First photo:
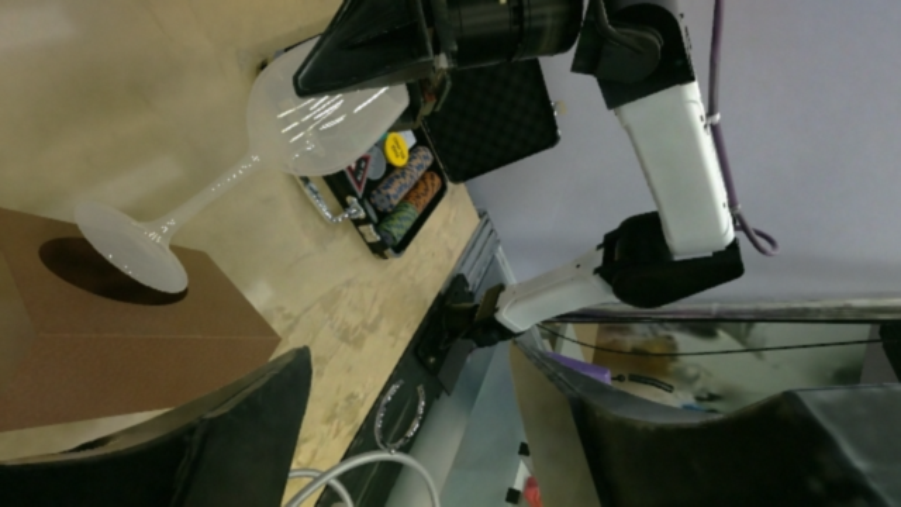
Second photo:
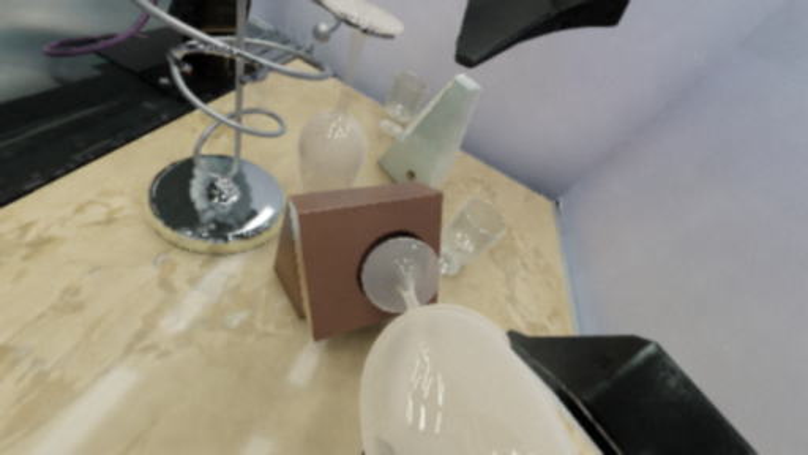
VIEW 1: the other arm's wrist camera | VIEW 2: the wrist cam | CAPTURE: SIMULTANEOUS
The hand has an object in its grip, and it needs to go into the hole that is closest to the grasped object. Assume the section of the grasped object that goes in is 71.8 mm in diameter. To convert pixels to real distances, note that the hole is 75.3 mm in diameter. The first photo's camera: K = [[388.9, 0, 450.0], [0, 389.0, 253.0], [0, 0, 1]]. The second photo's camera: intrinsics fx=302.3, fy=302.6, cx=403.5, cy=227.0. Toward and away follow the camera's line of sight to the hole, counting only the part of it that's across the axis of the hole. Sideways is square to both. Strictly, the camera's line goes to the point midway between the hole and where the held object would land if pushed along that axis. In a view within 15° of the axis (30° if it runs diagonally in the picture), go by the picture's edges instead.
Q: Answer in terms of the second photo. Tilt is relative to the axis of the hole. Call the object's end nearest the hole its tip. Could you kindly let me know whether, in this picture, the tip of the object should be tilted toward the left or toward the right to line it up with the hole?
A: The tip should be tilted toward the left.
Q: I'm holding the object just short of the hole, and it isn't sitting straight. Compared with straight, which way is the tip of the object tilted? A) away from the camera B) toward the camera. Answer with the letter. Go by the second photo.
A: A
